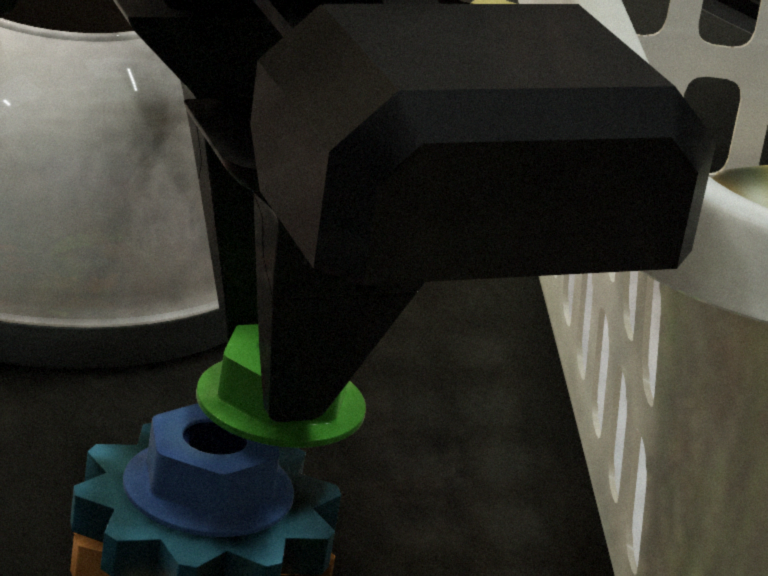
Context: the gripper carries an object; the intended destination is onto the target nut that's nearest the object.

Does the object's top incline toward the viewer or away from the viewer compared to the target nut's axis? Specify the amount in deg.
0 deg
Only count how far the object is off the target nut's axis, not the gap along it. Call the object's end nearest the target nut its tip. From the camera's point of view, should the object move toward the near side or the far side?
Toward the near side.
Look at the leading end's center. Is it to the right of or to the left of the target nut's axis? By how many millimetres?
11.9 mm right
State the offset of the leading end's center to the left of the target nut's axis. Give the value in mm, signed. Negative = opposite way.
-11.9
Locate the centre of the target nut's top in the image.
(215, 436)
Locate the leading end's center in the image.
(280, 404)
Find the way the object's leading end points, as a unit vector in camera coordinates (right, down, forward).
[-0.16, 0.88, 0.44]
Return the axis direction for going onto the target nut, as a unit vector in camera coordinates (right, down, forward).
[-0.15, 0.88, 0.45]
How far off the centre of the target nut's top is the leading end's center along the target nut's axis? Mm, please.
2.7 mm
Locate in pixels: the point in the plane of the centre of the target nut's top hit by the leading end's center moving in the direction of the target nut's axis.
(278, 415)
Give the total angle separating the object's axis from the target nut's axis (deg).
0
